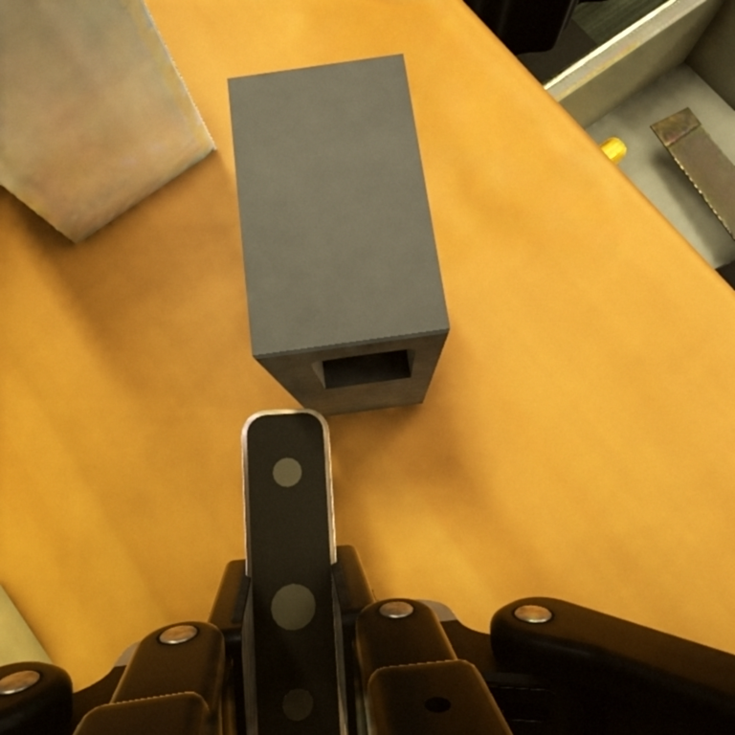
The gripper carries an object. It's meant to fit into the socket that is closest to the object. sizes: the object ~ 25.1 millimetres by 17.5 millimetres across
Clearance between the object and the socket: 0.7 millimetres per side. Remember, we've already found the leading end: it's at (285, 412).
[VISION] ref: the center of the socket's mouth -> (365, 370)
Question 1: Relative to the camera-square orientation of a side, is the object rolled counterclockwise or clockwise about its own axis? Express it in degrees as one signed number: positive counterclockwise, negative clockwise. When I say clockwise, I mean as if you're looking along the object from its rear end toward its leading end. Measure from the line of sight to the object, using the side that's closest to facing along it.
1
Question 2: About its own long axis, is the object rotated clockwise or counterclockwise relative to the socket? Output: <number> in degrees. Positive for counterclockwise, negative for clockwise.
-9
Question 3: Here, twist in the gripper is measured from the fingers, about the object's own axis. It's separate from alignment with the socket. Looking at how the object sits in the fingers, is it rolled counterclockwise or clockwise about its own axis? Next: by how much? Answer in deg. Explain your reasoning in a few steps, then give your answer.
Across its leading end, its midline runs from (252, 414) to (318, 410)
Square in the fingers, that would run from (252, 414) to (318, 410)
So it's rolled about 0°
Answer: 0 degrees
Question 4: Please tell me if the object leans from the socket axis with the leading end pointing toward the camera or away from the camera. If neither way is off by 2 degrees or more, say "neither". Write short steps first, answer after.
Leading end at (285, 412)
50 mm back along its center line: (296, 651)
If it were straight, that would be at (310, 655)
The difference has a component of 5.8 px away from the camera
At about 1.3 px/mm, that's 5.8 / 1.3 = 4.5 mm
Its rear end leans asin(4.5 / 50) = 5° that way, so its leading end points toward the camera
Answer: toward
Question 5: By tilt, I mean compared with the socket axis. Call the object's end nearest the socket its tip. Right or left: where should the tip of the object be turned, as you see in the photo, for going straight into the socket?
left
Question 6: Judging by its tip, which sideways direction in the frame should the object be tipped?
Left
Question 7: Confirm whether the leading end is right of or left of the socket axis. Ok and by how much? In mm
left, 17.5 mm
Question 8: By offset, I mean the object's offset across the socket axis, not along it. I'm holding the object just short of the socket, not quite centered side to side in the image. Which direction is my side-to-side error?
Leftward.
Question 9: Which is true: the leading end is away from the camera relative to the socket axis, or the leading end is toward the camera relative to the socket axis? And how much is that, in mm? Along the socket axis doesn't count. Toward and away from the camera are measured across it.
away, 17.0 mm
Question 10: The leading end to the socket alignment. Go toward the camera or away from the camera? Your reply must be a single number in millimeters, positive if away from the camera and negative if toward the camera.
-17.0
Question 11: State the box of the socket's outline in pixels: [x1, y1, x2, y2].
[308, 347, 416, 389]
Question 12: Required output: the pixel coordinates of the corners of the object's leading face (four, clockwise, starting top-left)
(247, 410), (321, 406), (316, 413), (256, 417)
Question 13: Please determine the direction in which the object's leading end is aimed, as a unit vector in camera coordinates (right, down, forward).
[-0.07, -0.99, 0.14]
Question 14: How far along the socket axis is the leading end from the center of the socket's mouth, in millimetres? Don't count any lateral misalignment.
3.5 mm
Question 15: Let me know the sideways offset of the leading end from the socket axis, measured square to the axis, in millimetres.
24.4 mm
